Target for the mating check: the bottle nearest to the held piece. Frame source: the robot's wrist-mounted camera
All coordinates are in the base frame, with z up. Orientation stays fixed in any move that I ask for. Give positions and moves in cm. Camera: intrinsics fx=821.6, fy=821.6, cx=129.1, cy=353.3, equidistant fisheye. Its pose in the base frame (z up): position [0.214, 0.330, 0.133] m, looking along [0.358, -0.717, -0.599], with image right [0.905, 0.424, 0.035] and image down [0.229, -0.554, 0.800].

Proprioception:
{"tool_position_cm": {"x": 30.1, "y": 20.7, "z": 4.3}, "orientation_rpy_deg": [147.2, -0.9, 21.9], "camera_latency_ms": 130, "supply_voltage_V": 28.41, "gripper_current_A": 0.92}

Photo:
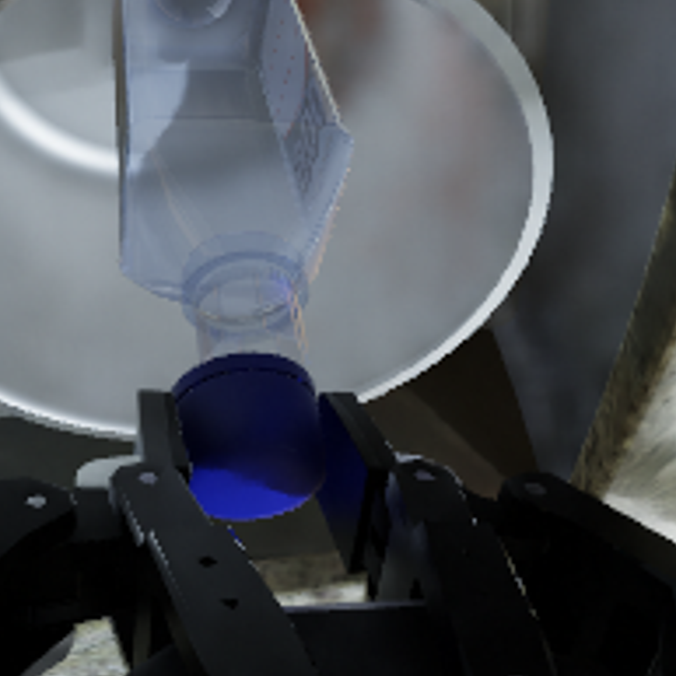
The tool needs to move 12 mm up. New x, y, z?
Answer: {"x": 30.1, "y": 20.7, "z": 5.5}
